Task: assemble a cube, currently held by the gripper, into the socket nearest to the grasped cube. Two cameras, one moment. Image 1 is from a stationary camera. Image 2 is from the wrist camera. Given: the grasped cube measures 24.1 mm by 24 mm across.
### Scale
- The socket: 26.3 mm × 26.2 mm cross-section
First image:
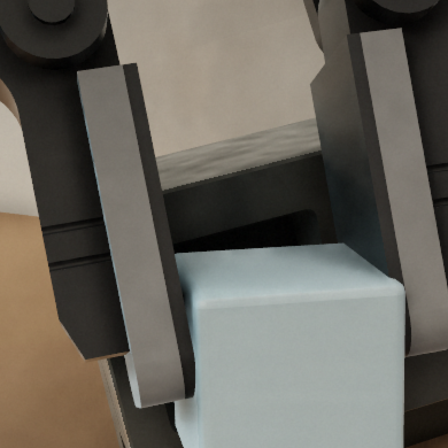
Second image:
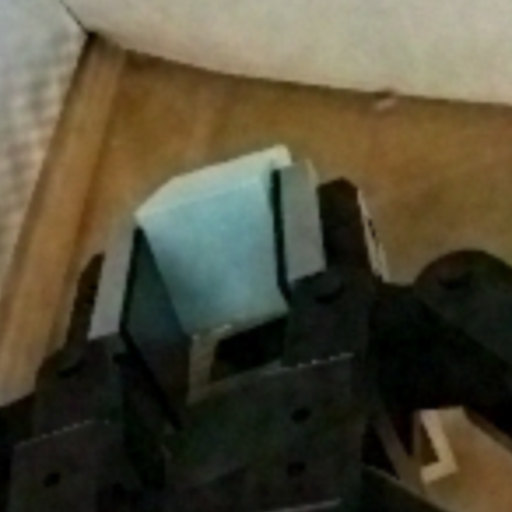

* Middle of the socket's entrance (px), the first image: (243, 322)
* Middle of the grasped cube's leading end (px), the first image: (261, 336)
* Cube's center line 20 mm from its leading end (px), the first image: (296, 383)
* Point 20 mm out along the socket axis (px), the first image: (281, 367)
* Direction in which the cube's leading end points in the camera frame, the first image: [-0.23, -0.26, 0.94]
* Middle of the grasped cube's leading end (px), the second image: (257, 300)
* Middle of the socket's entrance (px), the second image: (278, 337)
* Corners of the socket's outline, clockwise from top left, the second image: (217, 340), (343, 292), (348, 332), (206, 385)
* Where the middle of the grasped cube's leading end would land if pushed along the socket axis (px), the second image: (275, 339)
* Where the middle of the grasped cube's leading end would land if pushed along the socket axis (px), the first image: (247, 319)

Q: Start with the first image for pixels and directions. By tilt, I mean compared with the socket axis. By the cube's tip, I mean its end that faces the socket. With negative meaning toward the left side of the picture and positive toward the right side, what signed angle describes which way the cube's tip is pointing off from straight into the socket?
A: +3°

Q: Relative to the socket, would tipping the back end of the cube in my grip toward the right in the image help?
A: Yes

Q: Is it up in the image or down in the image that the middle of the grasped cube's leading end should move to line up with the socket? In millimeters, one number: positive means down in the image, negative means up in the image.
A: 0.3

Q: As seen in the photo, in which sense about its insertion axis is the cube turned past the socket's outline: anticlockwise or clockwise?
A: clockwise

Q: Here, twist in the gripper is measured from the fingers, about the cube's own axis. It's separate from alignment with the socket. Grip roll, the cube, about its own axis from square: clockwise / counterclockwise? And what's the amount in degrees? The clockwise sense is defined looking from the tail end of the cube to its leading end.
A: Clockwise, 6 degrees

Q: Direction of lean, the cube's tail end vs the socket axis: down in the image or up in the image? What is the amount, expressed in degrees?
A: Up, 1 degree
